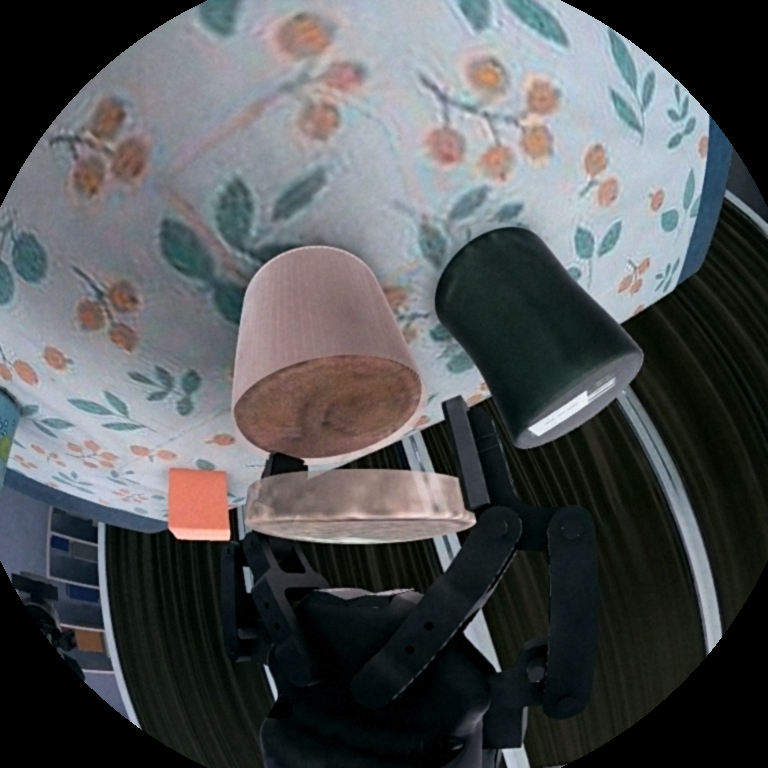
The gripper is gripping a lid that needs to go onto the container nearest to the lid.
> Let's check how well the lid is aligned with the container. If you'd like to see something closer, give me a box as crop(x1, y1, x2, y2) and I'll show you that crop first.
crop(160, 180, 530, 550)
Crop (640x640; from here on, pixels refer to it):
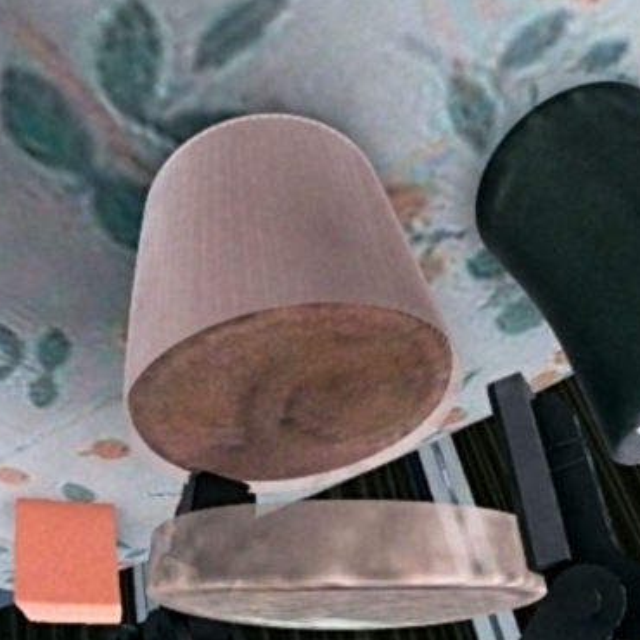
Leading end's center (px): [346, 560]

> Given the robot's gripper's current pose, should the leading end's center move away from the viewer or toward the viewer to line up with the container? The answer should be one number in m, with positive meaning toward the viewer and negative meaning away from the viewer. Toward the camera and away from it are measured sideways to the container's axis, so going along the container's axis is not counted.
0.0078

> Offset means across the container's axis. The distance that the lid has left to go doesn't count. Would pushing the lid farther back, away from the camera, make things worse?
Yes
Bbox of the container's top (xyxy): [131, 299, 452, 482]
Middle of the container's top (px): [296, 414]
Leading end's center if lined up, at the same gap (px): [326, 555]

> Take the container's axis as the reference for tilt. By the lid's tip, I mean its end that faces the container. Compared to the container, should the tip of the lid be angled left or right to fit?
Left.

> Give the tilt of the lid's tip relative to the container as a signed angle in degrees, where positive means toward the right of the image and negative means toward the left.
+12°
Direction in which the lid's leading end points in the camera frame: [-0.04, -0.81, 0.58]
